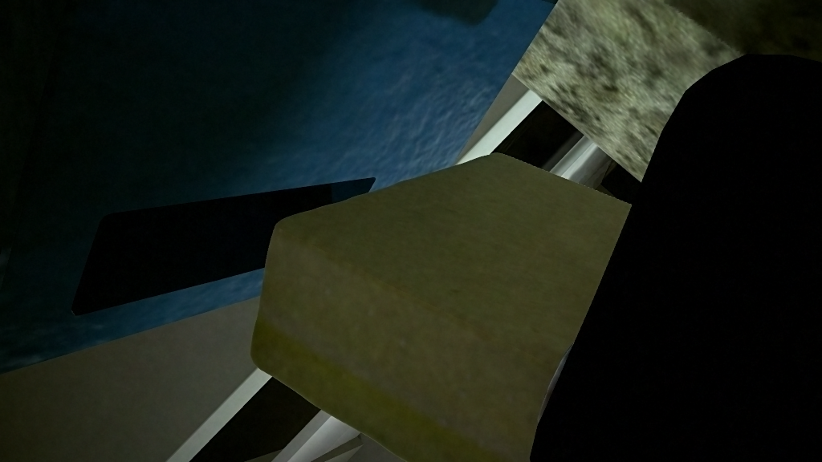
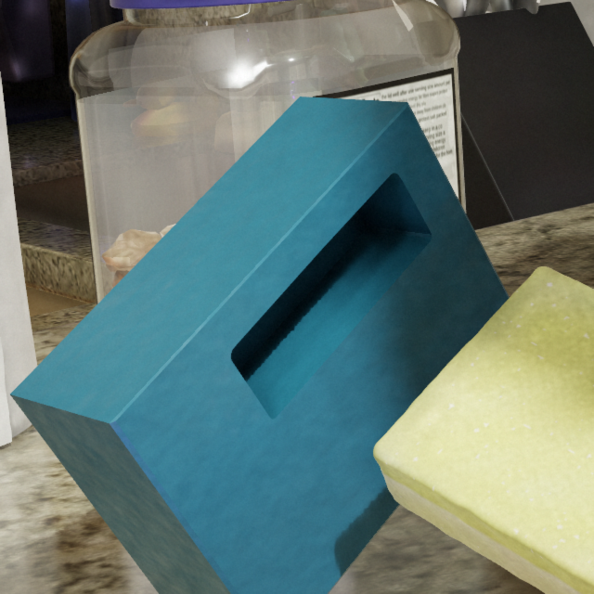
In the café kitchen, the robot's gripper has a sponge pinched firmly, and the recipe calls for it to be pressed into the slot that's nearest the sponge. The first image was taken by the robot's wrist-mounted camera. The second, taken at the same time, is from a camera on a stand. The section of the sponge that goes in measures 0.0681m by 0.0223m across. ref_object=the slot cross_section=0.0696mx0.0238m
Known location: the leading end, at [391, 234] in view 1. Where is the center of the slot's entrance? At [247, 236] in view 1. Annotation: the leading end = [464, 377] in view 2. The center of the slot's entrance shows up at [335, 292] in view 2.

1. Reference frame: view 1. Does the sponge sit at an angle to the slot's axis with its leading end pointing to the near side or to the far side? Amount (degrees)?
Far side, 5.9°
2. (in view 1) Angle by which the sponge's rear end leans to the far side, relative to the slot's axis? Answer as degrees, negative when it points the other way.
-5.9
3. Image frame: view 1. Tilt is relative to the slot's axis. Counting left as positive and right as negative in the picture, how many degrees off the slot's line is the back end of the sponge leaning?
-16.3°
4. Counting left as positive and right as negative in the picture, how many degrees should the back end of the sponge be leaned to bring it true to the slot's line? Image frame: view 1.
16.3°
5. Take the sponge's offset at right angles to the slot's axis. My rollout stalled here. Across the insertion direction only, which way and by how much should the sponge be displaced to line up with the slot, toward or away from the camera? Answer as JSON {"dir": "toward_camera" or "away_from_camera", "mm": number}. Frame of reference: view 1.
{"dir": "away_from_camera", "mm": 17.7}
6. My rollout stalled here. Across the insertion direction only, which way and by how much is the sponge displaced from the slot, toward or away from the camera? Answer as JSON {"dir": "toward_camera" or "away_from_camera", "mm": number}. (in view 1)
{"dir": "toward_camera", "mm": 17.7}
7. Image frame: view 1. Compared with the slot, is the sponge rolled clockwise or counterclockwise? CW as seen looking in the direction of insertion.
Counterclockwise
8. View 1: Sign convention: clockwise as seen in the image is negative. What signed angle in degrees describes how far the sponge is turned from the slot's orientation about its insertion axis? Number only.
1.7
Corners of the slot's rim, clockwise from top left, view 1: [102, 214], [378, 176], [335, 249], [66, 319]
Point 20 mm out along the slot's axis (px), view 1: [308, 304]
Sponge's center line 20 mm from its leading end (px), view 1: [496, 285]
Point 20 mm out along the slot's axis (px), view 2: [391, 302]
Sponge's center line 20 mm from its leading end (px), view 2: [527, 411]
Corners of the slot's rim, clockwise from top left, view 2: [395, 167], [433, 237], [272, 422], [227, 353]
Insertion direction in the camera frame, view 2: [-0.66, -0.12, 0.74]
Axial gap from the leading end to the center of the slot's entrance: 28.2 mm
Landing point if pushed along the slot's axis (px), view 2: [384, 360]
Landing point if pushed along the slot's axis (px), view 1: [289, 132]
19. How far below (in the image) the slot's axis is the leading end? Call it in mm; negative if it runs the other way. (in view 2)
14.7
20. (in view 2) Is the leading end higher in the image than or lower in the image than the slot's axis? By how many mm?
Lower, 14.7 mm
